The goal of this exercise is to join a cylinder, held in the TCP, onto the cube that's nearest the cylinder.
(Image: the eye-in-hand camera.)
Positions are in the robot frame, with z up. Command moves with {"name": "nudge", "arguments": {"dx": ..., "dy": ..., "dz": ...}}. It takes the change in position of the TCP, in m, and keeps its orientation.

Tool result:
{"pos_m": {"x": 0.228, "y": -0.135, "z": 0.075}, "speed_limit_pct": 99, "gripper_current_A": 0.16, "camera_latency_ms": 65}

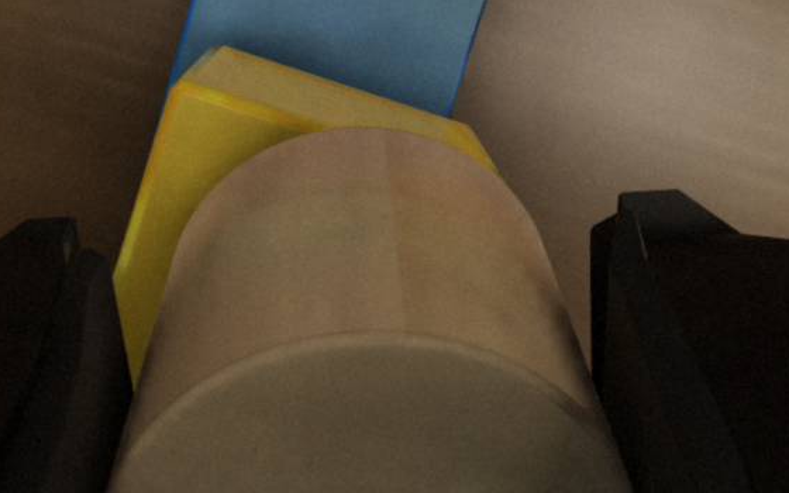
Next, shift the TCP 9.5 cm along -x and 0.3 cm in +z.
{"name": "nudge", "arguments": {"dx": -0.095, "dy": 0.000, "dz": 0.003}}
